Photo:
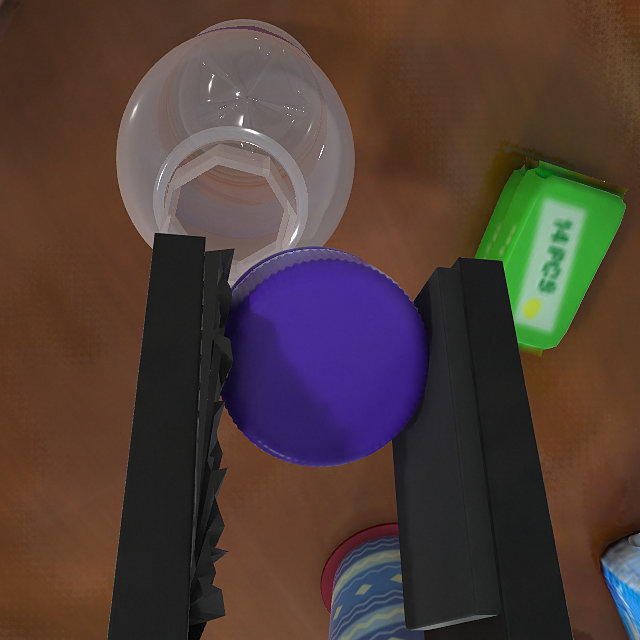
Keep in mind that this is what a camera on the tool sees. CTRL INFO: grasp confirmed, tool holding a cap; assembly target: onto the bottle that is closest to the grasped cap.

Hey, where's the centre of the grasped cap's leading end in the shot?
(308, 340)

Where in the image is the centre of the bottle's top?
(227, 225)

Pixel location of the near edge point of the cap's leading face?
(305, 245)

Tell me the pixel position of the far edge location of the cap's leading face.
(311, 429)

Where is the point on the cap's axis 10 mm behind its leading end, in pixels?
(320, 356)

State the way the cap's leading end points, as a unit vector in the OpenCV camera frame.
[-0.18, -0.21, 0.96]

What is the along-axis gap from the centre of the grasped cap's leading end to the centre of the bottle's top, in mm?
24.5 mm

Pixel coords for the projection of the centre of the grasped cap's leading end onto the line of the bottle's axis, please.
(221, 268)

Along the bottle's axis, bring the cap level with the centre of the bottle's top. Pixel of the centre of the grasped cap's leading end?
(300, 287)

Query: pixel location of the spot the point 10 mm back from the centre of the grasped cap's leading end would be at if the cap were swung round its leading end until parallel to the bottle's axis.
(312, 368)

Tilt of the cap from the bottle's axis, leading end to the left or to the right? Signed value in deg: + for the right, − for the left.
-6.2

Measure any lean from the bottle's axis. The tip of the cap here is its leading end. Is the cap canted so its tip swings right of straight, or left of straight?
Left

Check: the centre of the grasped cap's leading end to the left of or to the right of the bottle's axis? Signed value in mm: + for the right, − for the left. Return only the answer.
13.0

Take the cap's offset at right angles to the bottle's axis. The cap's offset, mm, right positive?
13.0 mm

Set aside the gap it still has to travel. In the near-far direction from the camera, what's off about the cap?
It's too far from the camera.

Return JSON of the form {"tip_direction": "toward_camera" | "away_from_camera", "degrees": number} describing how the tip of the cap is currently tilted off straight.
{"tip_direction": "away_from_camera", "degrees": 9.7}
